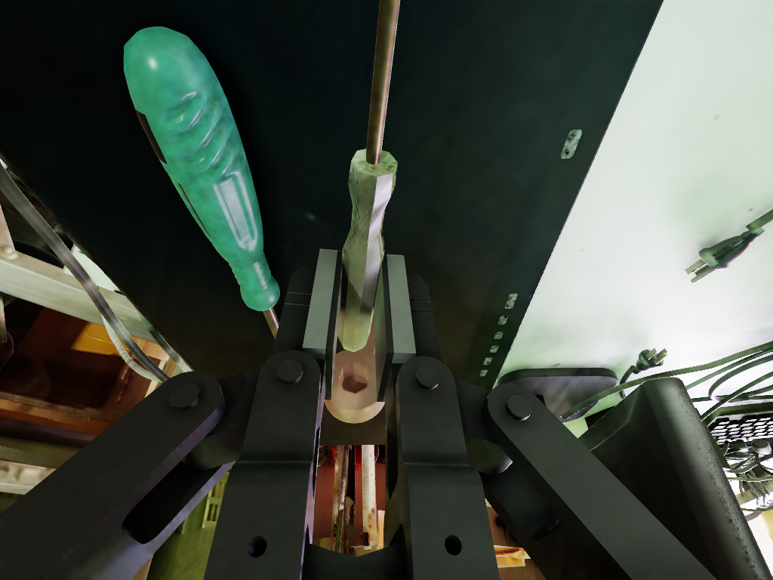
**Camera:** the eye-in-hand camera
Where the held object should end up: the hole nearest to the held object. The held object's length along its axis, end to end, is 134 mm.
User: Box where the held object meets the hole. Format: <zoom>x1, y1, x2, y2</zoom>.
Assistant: <zoom>260, 220, 470, 430</zoom>
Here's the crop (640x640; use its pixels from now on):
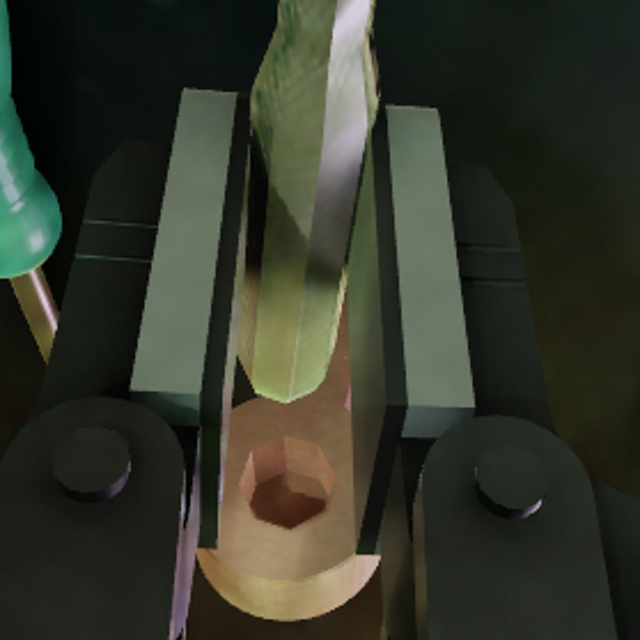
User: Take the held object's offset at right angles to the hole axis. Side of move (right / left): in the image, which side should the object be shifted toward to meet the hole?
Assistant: Left
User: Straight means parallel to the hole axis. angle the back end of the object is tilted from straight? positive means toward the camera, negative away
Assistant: +2.2°
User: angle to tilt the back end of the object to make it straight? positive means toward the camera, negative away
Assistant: -2.2°
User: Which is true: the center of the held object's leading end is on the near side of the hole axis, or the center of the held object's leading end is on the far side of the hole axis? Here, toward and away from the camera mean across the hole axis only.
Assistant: Far side
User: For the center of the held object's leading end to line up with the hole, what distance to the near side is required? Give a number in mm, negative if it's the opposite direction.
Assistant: 4
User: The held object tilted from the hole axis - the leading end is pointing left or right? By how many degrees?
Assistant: 5.3° left
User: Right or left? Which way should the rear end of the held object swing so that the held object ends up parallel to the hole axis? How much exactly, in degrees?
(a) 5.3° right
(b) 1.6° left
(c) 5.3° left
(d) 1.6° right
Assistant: c
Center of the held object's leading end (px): (283, 364)
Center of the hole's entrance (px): (287, 481)
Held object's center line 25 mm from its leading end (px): (295, 244)
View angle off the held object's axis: 29.9°
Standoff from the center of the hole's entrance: 24 mm
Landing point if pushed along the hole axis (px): (290, 456)
